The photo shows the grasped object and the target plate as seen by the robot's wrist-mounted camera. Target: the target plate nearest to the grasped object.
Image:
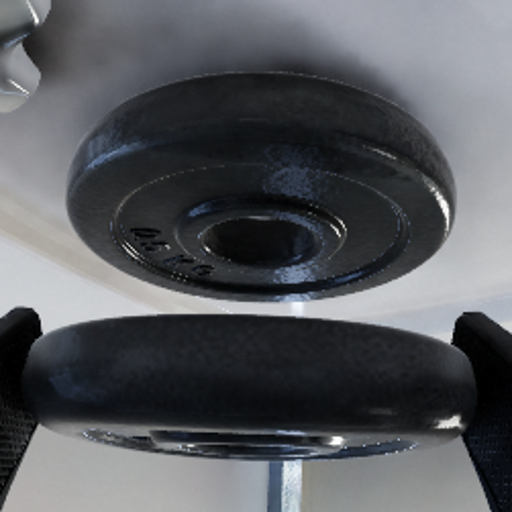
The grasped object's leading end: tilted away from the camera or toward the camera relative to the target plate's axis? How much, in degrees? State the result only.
away, 1°
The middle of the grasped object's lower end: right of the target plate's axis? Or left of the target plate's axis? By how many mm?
left, 0.4 mm
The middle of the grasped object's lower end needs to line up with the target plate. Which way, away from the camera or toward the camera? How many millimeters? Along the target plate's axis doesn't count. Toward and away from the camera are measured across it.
away, 0.3 mm
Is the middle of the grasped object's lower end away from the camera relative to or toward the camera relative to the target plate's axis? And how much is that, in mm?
toward, 0.3 mm
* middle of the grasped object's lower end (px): [249, 377]
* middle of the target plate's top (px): [257, 247]
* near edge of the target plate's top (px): [261, 138]
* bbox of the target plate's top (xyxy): [69, 139, 446, 305]
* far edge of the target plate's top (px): [254, 305]
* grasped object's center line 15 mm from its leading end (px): [247, 445]
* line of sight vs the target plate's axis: 66°
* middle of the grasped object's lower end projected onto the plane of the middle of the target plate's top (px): [255, 247]
